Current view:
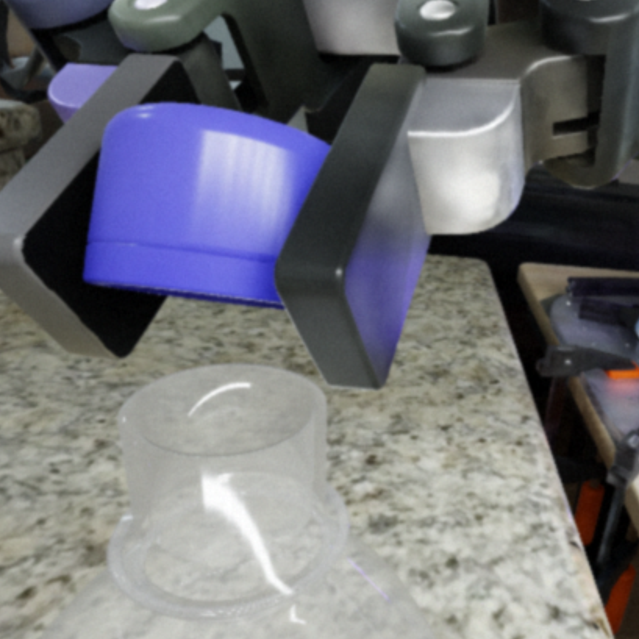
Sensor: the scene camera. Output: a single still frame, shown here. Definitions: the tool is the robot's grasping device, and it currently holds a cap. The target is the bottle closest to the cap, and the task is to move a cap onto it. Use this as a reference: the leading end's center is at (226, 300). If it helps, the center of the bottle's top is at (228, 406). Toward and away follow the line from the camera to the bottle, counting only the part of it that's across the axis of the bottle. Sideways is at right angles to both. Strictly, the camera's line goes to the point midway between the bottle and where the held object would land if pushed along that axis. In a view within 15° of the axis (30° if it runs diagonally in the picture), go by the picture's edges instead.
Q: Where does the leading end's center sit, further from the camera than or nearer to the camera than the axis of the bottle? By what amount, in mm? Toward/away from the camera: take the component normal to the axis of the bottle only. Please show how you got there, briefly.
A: Leading end at (226, 300), bottle at (228, 406)
Gap along the axis ≈ 14.5 mm
Pushed straight on, it lands at (232, 400)
Its miss has a component of 6.2 px further from the camera
Scale that way ≈ 3.8 px/mm
Offset = 6.2 / 3.8 = 1.6 mm
Answer: 1.6 mm further
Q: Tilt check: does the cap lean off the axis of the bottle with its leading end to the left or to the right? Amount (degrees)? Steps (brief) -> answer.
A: Leading end at (226, 300)
10 mm back along its center line: (234, 220)
If it were straight, that would be at (221, 221)
The difference has a component of 13.7 px to the right
At about 9.0 px/mm, that's 13.7 / 9.0 = 1.5 mm
Its rear end leans asin(1.5 / 10) = 9° that way, so its leading end points to the left
Answer: 9° left
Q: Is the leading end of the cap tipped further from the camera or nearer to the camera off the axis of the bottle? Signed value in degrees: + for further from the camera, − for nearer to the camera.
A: -24
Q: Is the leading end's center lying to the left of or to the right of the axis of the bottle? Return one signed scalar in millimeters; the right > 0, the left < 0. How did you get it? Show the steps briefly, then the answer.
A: Leading end at (226, 300), bottle at (228, 406)
Gap along the axis ≈ 14.5 mm
Pushed straight on, it lands at (232, 400)
Its miss has a component of 4.5 px to the right
Scale that way ≈ 8.17 px/mm
Offset = 4.5 / 8.17 = 0.6 mm
Answer: 0.6
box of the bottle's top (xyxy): [117, 362, 327, 464]
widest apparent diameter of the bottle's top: 211 px
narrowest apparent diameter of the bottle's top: 100 px
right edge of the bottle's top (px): (327, 398)
